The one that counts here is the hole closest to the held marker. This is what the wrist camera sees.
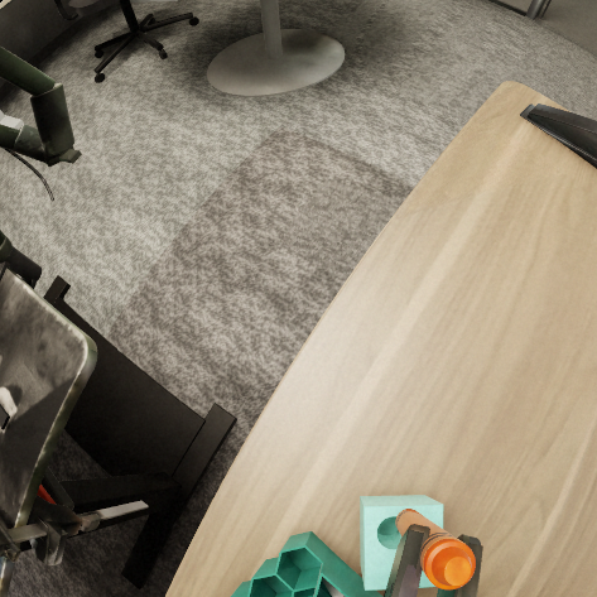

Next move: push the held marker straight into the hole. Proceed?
Not yet. Swing the held marker's tail end 3° right and 4° toward the bottom of the picture, pivoting on its leading end. Move the held marker 7.7 mm left and 7.0 mm toward the bottom of the picture. Then guide it straight in.
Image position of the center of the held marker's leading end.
(408, 521)
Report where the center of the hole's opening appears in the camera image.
(394, 533)
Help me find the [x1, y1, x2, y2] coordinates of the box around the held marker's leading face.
[395, 508, 421, 534]
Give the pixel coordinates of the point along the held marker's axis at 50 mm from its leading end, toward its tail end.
(421, 534)
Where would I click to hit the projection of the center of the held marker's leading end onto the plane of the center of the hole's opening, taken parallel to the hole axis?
(407, 520)
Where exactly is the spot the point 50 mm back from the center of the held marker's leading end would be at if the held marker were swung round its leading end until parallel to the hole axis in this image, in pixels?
(428, 541)
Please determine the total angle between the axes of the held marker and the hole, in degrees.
5°
